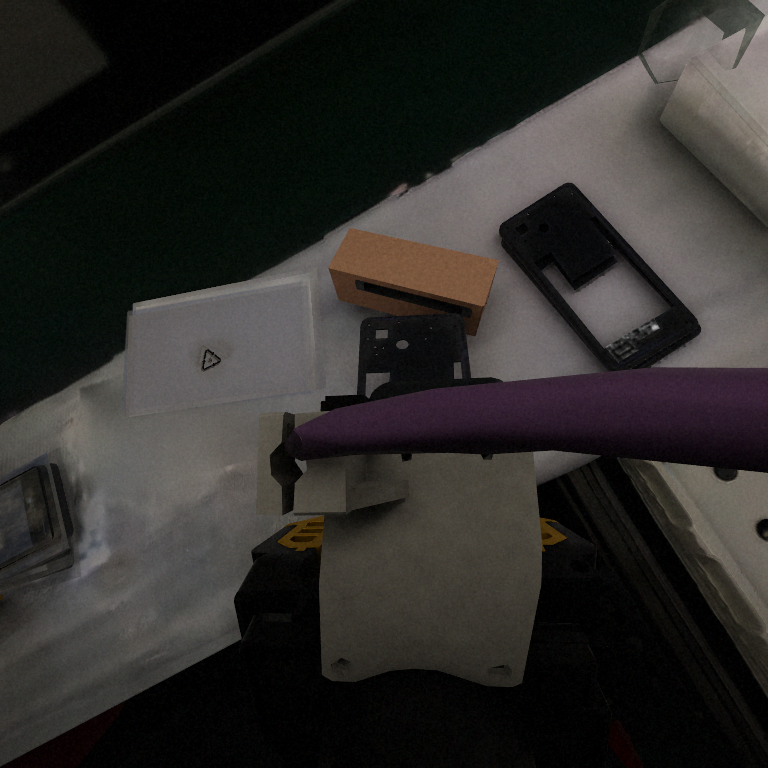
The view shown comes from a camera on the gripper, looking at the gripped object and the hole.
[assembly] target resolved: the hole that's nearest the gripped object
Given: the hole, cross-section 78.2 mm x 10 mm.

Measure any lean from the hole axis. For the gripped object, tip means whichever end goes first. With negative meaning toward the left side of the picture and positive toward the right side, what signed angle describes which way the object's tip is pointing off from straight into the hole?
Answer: -19°
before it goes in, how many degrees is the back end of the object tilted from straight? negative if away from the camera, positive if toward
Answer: +9°
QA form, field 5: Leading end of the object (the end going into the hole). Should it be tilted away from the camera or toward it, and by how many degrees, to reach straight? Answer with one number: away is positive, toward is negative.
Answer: -9°
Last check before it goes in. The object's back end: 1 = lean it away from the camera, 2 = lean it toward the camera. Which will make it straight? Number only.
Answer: 1
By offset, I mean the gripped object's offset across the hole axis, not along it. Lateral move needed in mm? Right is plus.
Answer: -6 mm
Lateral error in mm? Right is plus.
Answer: 6 mm
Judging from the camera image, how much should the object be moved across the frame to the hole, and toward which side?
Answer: 6 mm toward the left
